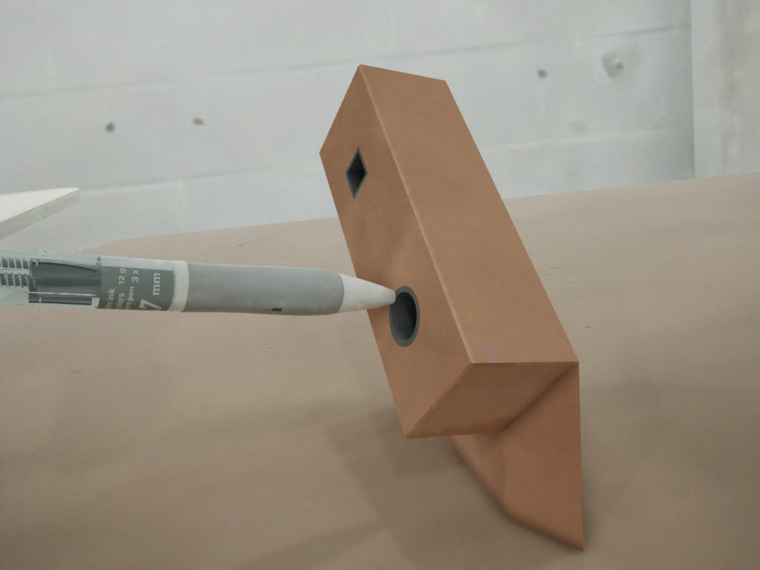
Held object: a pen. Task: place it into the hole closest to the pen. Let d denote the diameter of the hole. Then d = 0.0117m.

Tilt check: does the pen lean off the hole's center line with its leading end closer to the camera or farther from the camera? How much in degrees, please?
farther, 1 degree
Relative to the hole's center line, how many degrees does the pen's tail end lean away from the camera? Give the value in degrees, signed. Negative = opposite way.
-1
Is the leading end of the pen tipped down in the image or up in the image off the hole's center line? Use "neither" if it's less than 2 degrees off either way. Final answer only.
neither
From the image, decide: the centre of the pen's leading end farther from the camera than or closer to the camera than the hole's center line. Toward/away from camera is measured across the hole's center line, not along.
farther
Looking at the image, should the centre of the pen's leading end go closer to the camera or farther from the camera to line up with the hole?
closer
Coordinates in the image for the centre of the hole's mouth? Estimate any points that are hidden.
[404, 316]
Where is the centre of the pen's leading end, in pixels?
[392, 296]
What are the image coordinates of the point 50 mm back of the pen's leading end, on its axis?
[186, 286]
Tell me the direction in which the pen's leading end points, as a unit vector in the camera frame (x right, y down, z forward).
[0.87, 0.05, 0.48]
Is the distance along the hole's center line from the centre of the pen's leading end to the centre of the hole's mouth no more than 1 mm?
yes
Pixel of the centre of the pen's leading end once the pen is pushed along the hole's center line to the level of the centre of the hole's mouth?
[393, 296]
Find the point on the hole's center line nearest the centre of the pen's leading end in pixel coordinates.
[403, 316]
